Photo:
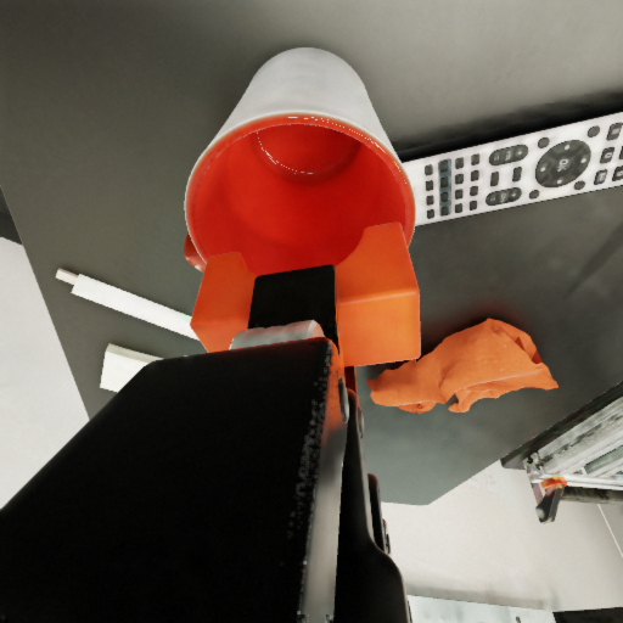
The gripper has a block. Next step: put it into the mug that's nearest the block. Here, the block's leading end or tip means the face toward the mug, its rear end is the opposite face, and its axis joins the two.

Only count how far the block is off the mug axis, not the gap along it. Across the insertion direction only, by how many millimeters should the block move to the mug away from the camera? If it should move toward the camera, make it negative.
+6 mm
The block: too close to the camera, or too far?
Too close
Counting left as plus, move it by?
4 mm
